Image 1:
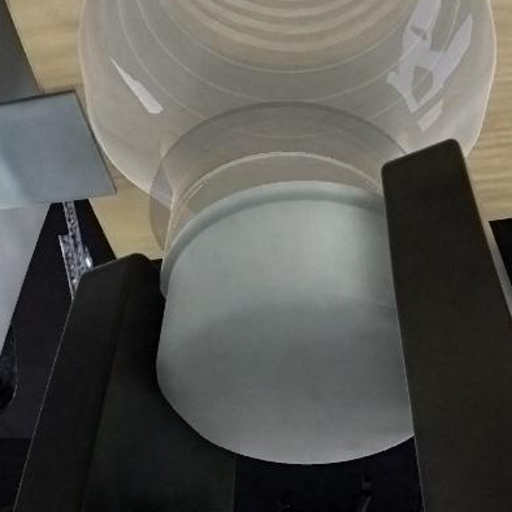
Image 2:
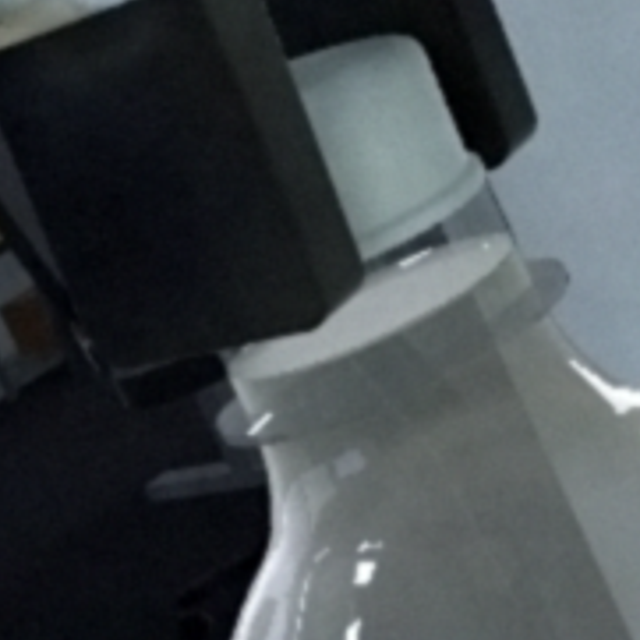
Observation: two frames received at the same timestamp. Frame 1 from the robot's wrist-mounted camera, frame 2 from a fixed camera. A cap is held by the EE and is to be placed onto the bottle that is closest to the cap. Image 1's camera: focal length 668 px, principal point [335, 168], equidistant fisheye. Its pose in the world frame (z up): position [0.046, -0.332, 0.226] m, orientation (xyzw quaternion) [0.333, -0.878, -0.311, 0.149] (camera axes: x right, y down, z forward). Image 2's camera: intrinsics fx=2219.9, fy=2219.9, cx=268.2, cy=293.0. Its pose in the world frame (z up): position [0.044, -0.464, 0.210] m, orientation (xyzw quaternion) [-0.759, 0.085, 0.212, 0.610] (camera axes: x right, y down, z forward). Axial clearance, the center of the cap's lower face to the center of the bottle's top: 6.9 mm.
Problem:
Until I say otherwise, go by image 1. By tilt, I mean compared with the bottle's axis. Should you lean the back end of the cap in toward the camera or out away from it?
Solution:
away
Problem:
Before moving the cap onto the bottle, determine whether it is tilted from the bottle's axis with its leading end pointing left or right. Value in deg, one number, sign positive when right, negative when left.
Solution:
+2
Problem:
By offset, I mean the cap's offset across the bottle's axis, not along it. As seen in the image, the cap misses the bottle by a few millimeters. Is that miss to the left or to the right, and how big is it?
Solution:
To the right, 1.9 mm
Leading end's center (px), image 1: [306, 295]
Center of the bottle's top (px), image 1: [287, 244]
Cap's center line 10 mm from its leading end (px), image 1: [306, 376]
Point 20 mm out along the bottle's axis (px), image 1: [288, 410]
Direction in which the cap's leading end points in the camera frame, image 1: [-0.03, -0.58, 0.81]
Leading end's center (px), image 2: [314, 238]
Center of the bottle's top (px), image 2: [369, 305]
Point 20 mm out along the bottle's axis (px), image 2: [263, 78]
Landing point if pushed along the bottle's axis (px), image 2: [351, 315]
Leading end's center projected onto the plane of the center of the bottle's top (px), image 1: [304, 245]
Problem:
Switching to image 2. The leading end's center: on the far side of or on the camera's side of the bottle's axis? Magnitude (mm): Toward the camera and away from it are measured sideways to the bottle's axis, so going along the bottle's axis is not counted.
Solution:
0.8 mm to the camera's side
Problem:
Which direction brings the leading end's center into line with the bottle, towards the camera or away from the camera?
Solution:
Away
